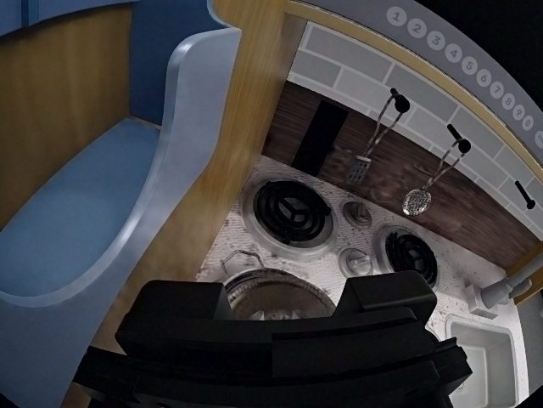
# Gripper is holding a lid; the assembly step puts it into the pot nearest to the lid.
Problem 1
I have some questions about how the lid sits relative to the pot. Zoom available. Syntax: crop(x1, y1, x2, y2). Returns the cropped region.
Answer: crop(160, 188, 380, 408)
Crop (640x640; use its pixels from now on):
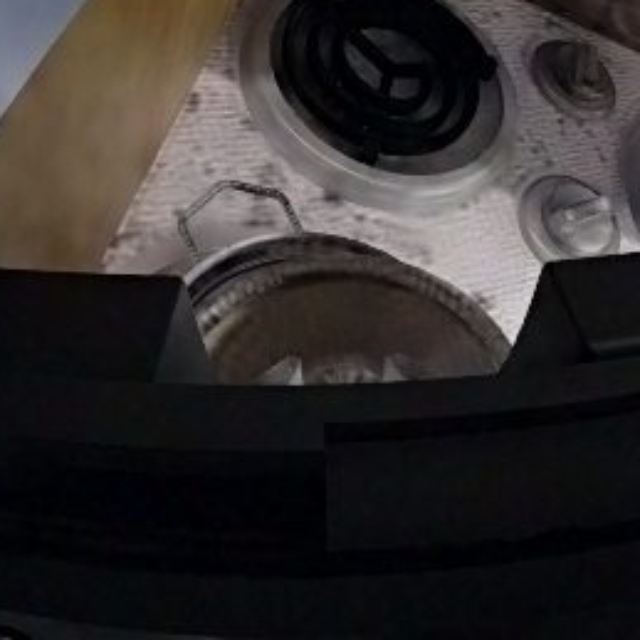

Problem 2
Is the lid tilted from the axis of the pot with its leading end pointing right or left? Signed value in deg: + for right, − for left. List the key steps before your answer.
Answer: Leading end at [342, 422]
10 mm back along its center line: [343, 411]
If it were straight, that would be at [356, 413]
The difference has a component of 11.9 px left
At about 4.19 px/mm, that's 11.9 / 4.19 = 2.8 mm
Its rear end leans asin(2.8 / 10) = 16° that way, so its leading end points right
So: +16

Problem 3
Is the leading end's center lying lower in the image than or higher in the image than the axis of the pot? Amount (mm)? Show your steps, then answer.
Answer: Leading end at [342, 422], pot at [325, 392]
Gap along the axis ≈ 21.0 mm
Pushed straight in, it lands at [318, 438]
Its miss has a component of 46.3 px toward the bottom of the picture
Scale that way ≈ 3.47 px/mm
Offset = 46.3 / 3.47 = 13.3 mm
So: Lower, 13.3 mm

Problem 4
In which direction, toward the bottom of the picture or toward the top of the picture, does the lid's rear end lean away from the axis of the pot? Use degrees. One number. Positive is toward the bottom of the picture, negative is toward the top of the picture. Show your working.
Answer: Leading end at [342, 422]
10 mm back along its center line: [343, 411]
If it were straight, that would be at [356, 413]
The difference has a component of 1.4 px toward the top of the picture
At about 4.1 px/mm, that's 1.4 / 4.1 = 0.3 mm
Its rear end leans asin(0.3 / 10) = 2° that way, so its leading end points toward the bottom of the picture
So: -2

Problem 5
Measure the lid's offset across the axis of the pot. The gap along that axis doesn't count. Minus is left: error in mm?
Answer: -1.7 mm

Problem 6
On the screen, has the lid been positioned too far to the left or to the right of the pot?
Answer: It has been positioned too far to the left.

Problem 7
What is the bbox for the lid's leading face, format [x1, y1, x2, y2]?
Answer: [147, 254, 536, 612]

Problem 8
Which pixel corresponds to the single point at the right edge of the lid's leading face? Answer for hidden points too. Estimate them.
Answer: [534, 410]

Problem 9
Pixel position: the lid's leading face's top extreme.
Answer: [340, 254]

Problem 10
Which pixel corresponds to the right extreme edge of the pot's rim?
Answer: [485, 398]

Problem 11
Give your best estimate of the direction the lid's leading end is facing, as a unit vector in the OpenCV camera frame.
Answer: [0.00, 0.70, 0.71]

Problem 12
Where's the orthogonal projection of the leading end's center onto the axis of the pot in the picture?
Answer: [348, 371]

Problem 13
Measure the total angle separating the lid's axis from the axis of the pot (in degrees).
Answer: 17°
